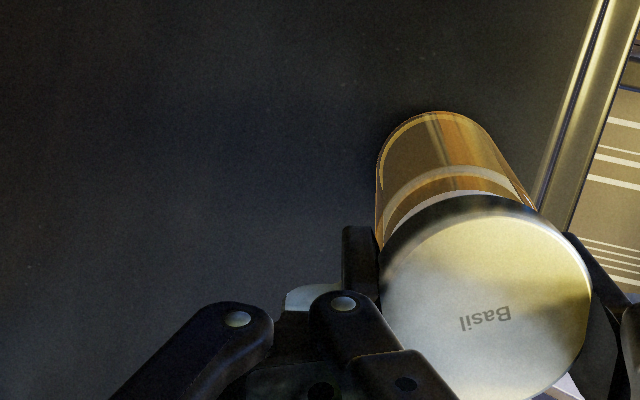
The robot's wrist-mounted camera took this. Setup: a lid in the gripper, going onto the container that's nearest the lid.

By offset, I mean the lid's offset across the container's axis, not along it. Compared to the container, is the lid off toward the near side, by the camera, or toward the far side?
Toward the near side, 1.9 mm.
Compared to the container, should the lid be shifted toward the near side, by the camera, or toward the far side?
Toward the far side, 1.9 mm.
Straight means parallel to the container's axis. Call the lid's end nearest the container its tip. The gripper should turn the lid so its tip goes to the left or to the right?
So the tip goes to the right.
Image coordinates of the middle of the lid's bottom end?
(471, 290)
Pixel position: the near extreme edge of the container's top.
(438, 173)
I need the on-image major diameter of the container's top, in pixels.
164 px
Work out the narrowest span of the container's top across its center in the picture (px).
148 px
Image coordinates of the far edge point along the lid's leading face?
(495, 375)
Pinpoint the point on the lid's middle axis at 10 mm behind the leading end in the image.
(481, 311)
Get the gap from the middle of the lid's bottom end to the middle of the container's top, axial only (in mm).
28.3 mm
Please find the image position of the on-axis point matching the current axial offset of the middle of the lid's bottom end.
(473, 298)
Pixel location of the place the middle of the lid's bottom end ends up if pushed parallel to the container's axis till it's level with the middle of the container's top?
(457, 241)
